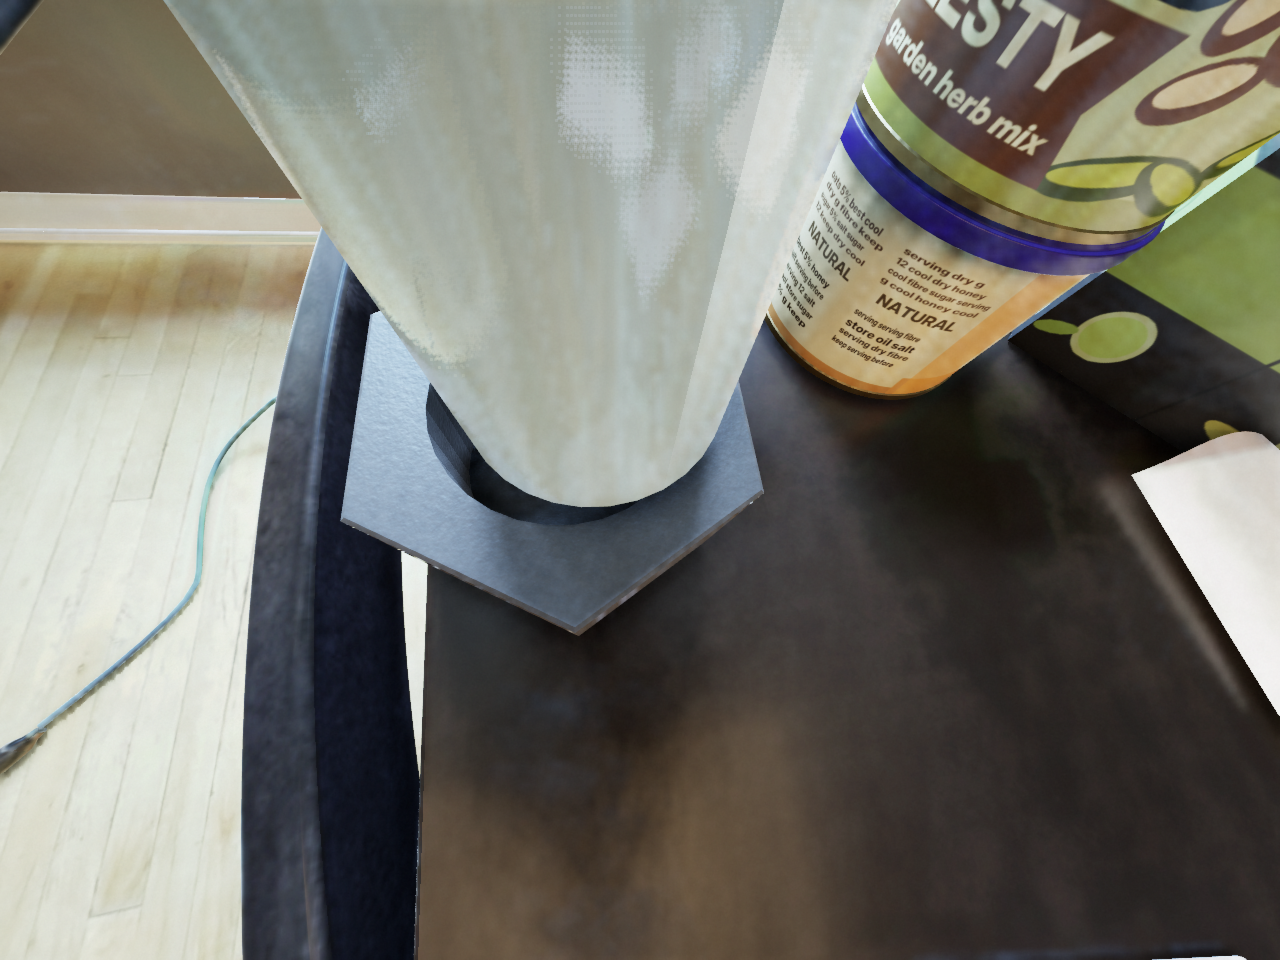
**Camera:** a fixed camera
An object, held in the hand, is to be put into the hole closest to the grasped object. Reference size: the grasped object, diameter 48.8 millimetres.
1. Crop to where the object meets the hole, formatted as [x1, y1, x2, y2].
[180, 0, 840, 660]
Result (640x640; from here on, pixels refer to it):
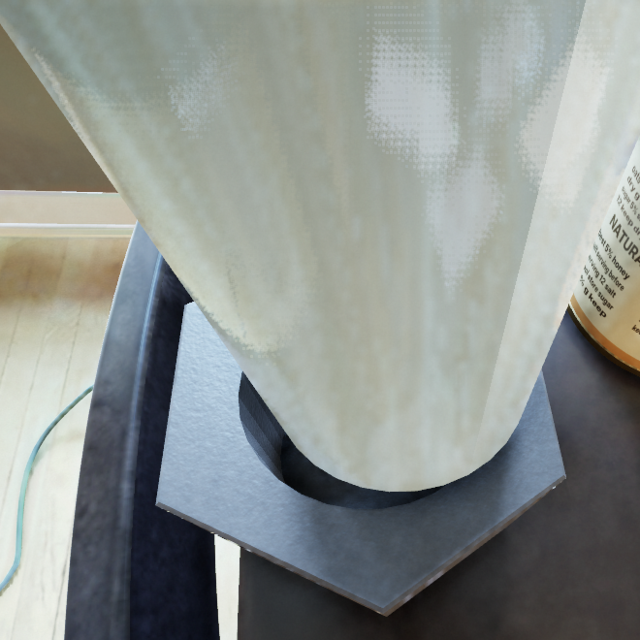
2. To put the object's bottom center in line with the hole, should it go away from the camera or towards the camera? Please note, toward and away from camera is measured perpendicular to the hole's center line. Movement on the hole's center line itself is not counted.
towards
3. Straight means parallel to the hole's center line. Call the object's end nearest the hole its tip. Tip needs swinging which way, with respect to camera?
Away from the camera.
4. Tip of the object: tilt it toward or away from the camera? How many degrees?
Away, 2.2°
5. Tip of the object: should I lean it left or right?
Left.
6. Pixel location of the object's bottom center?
[402, 373]
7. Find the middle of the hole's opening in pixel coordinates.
[371, 388]
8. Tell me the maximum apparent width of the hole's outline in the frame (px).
255 px
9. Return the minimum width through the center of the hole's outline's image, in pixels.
218 px
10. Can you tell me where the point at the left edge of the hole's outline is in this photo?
[238, 387]
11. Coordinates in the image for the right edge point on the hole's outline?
[493, 388]
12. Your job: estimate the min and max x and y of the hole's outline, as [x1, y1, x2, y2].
[238, 291, 493, 509]
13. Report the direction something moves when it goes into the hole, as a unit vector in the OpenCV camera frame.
[-0.12, 0.36, 0.92]
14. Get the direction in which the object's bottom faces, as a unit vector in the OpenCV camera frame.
[-0.04, 0.39, 0.92]
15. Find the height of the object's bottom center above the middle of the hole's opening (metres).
0.0039 m
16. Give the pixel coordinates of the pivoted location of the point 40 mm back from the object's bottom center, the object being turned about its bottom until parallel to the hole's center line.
[412, 155]
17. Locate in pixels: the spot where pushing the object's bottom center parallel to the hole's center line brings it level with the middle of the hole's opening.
[402, 384]
